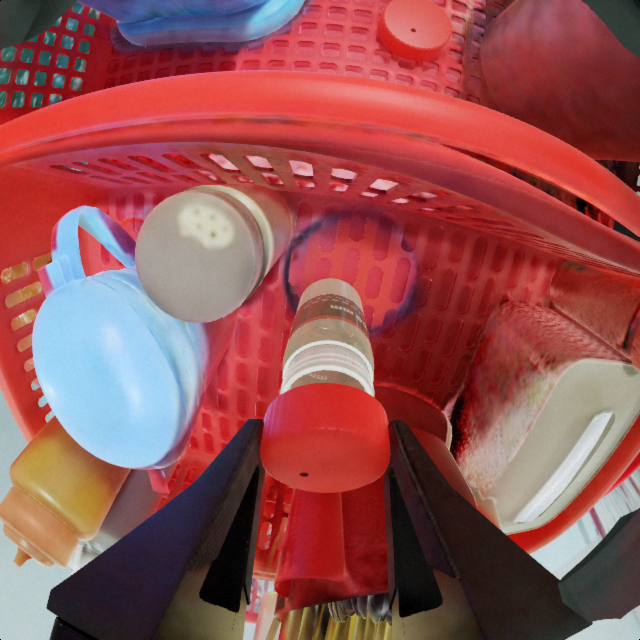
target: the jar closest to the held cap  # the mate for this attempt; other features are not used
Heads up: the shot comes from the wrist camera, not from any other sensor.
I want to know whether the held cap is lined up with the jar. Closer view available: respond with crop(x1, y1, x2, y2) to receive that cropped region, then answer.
crop(200, 330, 390, 520)
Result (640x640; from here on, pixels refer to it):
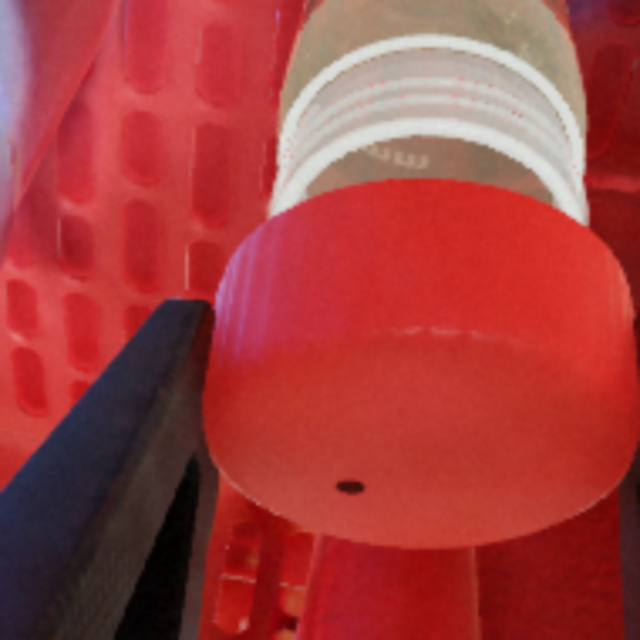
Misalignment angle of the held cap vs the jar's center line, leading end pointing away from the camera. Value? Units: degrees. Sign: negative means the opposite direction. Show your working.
If it were straight, the held cap would be seen about 44° from end-on
It's seen about 52° from end-on
Its rear end leans 52 - 44 = 8° farther from the camera, so its leading end points closer to the camera
So: -8
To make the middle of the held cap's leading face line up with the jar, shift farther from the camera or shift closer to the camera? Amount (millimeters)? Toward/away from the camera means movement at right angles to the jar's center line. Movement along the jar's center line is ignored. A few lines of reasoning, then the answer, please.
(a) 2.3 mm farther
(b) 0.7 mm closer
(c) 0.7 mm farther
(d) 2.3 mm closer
Leading end at [424, 323], jar at [427, 255]
Gap along the axis ≈ 8.4 mm
Pushed straight on, it lands at [426, 271]
Its miss has a component of 16.0 px farther from the camera
Scale that way ≈ 6.91 px/mm
Offset = 16.0 / 6.91 = 2.3 mm
So: d
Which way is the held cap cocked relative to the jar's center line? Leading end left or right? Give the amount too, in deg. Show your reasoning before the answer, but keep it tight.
Leading end at [424, 323]
10 mm back along its center line: [422, 402]
If it were straight, that would be at [421, 392]
The difference has a component of 1.2 px right
At about 10.38 px/mm, that's 1.2 / 10.38 = 0.1 mm
Its rear end leans asin(0.1 / 10) = 1° that way, so its leading end points left
So: 1° left
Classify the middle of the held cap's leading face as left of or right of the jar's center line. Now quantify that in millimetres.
0.0 mm
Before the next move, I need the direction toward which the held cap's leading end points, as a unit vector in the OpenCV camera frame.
[0.03, -0.54, 0.84]
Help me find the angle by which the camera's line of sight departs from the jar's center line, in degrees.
40
